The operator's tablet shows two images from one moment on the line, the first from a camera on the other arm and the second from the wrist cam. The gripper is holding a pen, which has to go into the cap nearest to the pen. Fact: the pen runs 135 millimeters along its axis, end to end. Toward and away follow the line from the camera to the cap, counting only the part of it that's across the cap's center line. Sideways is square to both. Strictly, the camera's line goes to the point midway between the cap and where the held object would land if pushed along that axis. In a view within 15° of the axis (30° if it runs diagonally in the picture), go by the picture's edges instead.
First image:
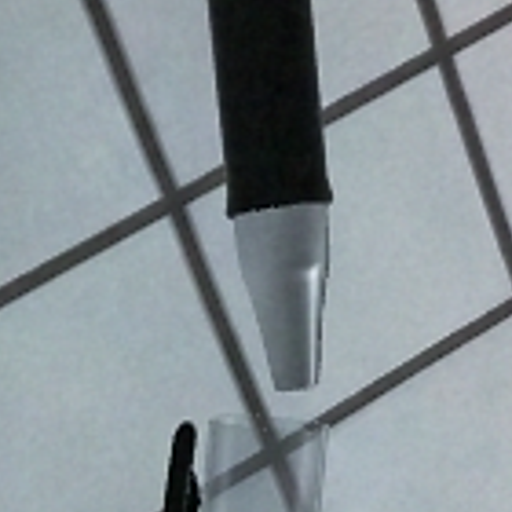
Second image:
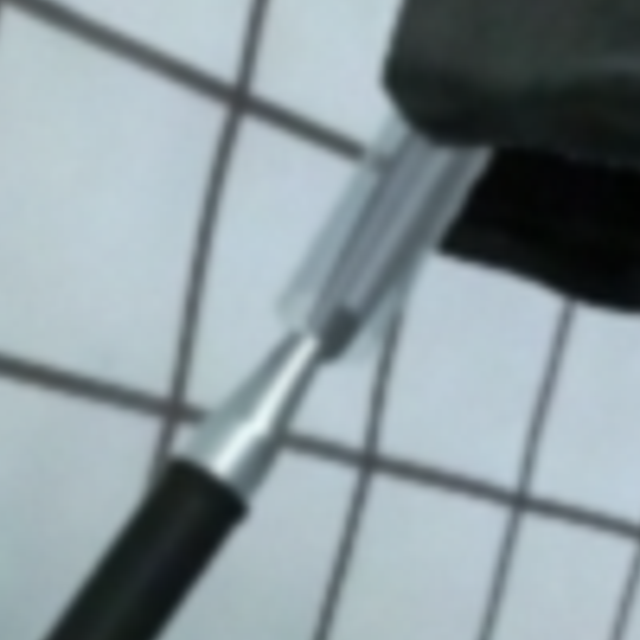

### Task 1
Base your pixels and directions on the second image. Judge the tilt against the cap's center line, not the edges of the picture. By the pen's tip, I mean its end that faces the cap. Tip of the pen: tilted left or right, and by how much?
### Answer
Right by 5°

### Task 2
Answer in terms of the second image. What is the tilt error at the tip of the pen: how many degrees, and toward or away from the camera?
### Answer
11° toward the camera

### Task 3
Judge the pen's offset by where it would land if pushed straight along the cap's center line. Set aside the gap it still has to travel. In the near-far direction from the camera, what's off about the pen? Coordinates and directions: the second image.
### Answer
It's too near the camera.

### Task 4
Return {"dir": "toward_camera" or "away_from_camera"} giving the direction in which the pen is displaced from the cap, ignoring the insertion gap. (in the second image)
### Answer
{"dir": "toward_camera"}
